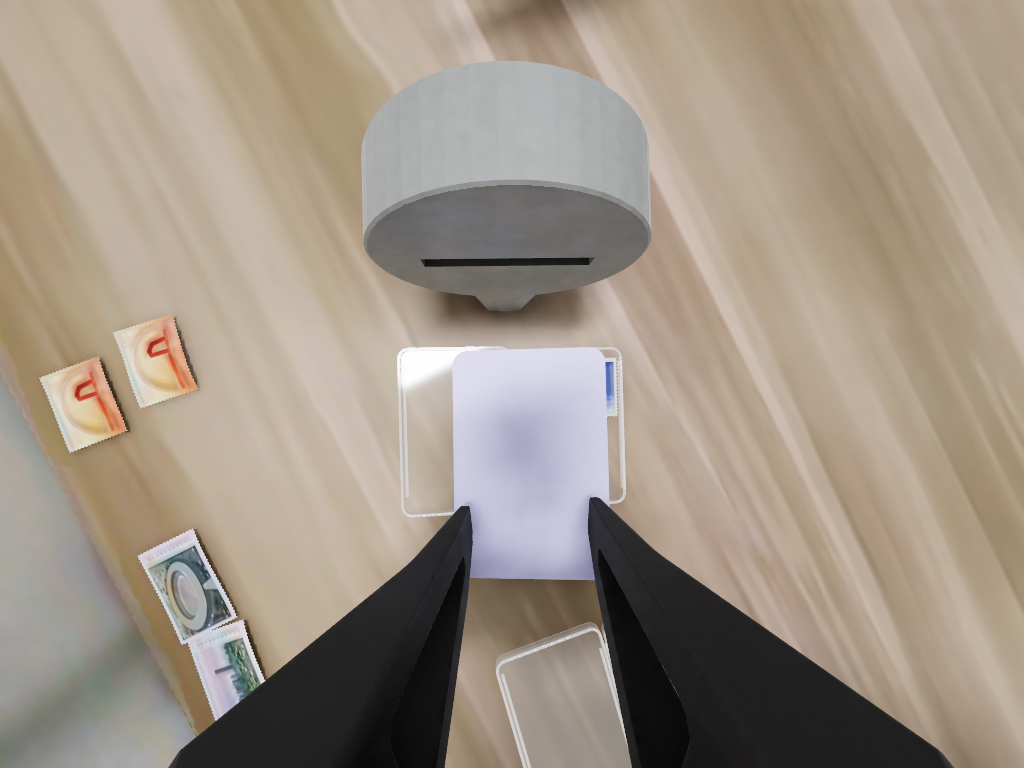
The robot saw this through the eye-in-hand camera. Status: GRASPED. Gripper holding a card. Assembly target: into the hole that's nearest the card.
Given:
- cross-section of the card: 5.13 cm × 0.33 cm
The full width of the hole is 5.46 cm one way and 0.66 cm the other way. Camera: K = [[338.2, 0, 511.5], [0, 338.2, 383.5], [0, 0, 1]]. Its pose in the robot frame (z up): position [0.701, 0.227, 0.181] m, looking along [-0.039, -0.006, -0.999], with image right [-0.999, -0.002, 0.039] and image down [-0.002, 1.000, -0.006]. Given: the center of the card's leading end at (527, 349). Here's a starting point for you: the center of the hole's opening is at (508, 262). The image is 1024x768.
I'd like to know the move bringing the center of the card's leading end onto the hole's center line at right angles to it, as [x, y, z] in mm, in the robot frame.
[6.1, 0.2, 6.4]
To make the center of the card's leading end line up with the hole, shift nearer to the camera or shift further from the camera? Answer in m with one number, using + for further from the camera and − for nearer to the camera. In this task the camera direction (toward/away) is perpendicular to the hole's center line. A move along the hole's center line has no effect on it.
-0.007
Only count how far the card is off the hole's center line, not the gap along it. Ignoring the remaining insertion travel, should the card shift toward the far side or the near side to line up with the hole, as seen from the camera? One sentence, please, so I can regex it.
It should shift toward the near side.
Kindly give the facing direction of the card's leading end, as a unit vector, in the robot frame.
[0.02, -1.00, -0.03]
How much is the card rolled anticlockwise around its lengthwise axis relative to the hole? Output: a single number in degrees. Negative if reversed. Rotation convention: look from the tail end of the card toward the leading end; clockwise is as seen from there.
6
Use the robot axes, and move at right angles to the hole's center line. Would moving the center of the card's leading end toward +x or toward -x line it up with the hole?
+x
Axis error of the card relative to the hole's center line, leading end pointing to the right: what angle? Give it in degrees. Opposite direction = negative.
0
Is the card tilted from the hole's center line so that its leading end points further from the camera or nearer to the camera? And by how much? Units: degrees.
2° further
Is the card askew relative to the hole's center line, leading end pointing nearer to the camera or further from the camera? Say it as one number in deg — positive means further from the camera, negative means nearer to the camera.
2
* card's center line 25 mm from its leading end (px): (528, 423)
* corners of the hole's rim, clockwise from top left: (420, 259), (594, 257), (589, 264), (424, 266)
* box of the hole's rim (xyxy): [420, 257, 594, 266]
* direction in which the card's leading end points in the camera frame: [-0.02, -1.00, 0.04]
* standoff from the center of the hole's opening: 0.028 m
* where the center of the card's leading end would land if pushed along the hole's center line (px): (525, 268)
